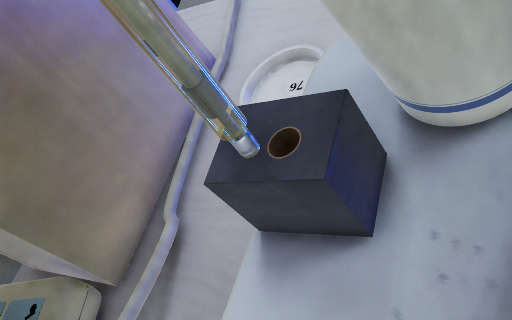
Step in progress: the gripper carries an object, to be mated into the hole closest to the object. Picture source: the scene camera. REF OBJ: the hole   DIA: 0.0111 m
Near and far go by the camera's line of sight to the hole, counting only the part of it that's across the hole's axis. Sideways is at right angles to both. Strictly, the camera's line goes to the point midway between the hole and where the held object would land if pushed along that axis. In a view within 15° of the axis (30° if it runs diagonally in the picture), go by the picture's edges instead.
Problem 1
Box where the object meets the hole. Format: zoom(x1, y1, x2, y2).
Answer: zoom(140, 30, 330, 220)
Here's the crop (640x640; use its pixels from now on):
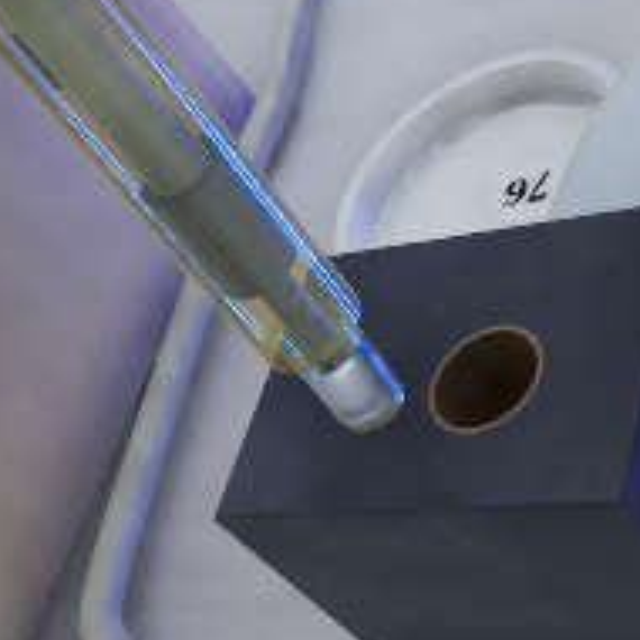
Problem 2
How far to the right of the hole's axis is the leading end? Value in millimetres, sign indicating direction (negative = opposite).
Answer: -9.1
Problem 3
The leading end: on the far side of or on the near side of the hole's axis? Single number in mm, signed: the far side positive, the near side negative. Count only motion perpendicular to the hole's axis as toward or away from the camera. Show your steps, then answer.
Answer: Leading end at [374, 404], hole at [484, 378]
Gap along the axis ≈ 8.5 mm
Pushed straight in, it lands at [422, 454]
Its miss has a component of 14.1 px to the near side
Scale that way ≈ 7.28 px/mm
Offset = 14.1 / 7.28 = 1.9 mm
Answer: -1.9
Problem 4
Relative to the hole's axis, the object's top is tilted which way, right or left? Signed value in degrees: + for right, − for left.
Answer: +3
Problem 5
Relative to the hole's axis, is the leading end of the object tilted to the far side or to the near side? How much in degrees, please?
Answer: 0 degrees
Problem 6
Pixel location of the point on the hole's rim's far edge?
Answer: [457, 350]
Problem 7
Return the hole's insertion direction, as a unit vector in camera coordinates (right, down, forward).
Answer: [0.52, 0.53, 0.67]
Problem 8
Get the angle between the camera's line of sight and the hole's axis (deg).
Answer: 48
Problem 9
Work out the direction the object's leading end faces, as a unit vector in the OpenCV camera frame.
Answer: [0.48, 0.57, 0.67]
